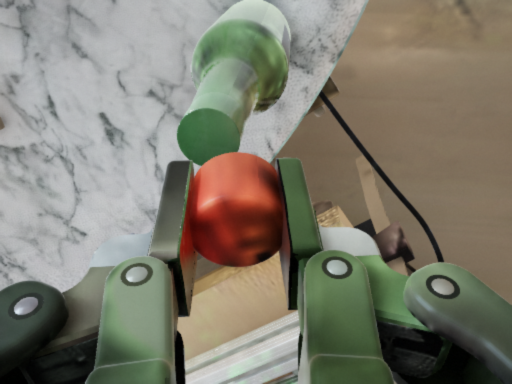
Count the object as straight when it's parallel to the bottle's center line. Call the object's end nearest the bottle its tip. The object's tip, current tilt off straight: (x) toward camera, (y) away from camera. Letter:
x
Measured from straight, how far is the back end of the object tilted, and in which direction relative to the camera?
7°, away from the camera
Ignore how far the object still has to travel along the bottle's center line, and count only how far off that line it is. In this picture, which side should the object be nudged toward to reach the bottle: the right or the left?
It should be nudged toward the left.
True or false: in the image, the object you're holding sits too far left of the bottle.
False
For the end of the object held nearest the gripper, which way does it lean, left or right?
right
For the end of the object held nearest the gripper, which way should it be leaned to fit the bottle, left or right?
left
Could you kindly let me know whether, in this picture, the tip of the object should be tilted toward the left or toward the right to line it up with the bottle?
The tip should be tilted toward the right.
